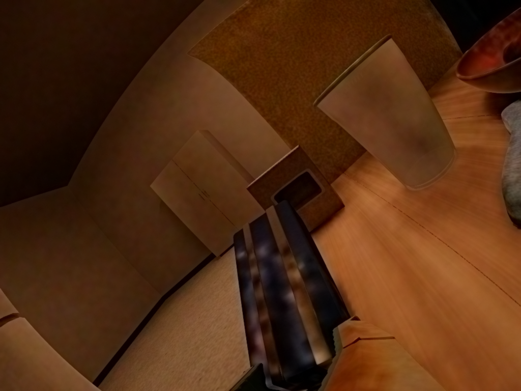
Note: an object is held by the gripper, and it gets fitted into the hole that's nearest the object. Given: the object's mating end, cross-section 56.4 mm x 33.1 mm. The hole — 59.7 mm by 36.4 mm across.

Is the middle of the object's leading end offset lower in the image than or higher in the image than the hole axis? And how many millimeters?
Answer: Higher, 3.2 mm

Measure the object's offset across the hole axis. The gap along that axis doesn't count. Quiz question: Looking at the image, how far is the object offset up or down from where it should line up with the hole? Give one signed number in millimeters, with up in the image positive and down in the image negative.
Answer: +3.2 mm

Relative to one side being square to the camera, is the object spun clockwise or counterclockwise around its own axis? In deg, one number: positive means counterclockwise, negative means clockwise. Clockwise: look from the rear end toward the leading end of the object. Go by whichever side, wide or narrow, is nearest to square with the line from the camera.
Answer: 20

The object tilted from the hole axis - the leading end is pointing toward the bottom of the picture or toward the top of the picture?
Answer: Up

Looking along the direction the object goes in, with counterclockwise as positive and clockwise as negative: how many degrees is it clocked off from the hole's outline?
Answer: -5°

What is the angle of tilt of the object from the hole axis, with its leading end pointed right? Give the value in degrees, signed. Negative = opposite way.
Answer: -18
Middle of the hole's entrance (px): (297, 193)
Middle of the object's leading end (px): (267, 227)
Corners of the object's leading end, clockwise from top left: (231, 233), (284, 196), (303, 221), (253, 254)
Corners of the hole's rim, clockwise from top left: (272, 196), (306, 170), (323, 191), (288, 216)
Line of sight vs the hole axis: 14 degrees
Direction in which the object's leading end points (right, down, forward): [-0.15, -0.45, 0.88]

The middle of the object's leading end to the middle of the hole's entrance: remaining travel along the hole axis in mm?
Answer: Can't tell exactly when looking along the axis: roughly 110 to 147 mm. A look from the side would help.
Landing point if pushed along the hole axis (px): (281, 190)
